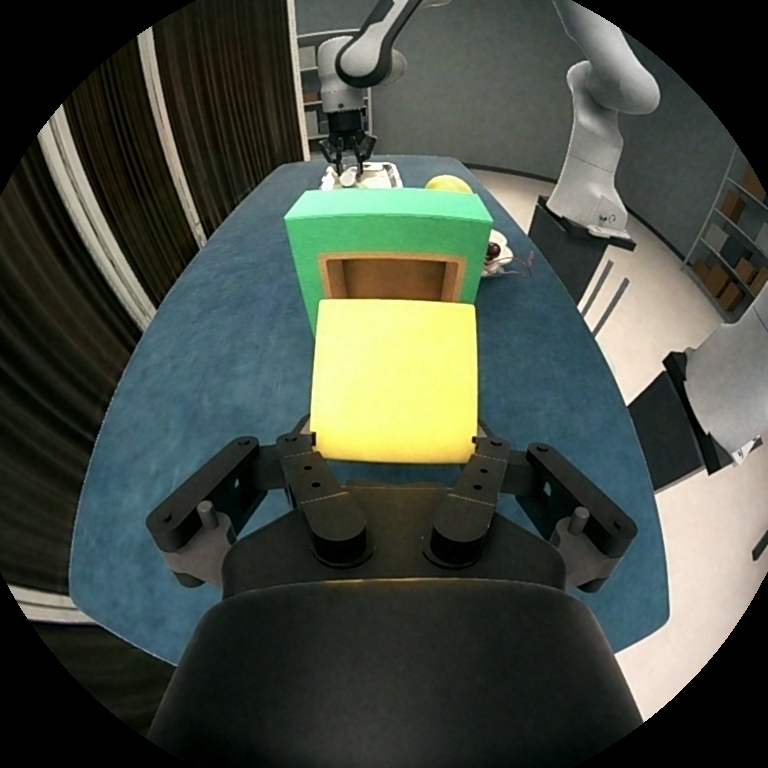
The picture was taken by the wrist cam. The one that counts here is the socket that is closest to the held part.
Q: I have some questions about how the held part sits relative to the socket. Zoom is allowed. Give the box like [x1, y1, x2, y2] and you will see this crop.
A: [210, 160, 580, 530]
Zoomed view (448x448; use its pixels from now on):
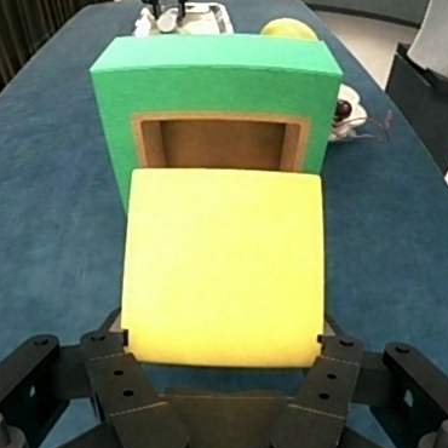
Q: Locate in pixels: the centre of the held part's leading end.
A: [224, 202]
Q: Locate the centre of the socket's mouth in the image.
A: [219, 180]
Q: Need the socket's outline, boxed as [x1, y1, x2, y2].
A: [139, 119, 302, 230]
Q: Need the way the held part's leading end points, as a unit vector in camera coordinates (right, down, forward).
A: [0.03, -0.99, 0.16]
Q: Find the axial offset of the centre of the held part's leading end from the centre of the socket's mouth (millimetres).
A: 18.8
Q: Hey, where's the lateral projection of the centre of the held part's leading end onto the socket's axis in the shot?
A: [218, 207]
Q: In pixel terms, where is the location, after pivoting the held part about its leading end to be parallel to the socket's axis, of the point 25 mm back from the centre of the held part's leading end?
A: [222, 244]
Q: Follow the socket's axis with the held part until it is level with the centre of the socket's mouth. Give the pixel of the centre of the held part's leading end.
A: [225, 175]
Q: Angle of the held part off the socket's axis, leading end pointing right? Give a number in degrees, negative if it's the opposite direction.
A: -1
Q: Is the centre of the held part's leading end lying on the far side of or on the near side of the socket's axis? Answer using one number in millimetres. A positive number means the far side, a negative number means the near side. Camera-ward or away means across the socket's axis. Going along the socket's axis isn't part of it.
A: -3.8
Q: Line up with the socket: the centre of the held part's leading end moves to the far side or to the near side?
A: far side
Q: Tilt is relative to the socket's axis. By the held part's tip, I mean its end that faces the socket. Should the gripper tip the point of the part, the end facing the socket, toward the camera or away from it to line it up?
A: Away from it
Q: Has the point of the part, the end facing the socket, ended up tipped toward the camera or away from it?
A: Toward the camera
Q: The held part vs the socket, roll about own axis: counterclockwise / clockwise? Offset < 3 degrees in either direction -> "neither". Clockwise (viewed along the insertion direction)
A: neither
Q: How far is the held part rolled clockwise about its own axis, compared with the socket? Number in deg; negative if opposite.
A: +1
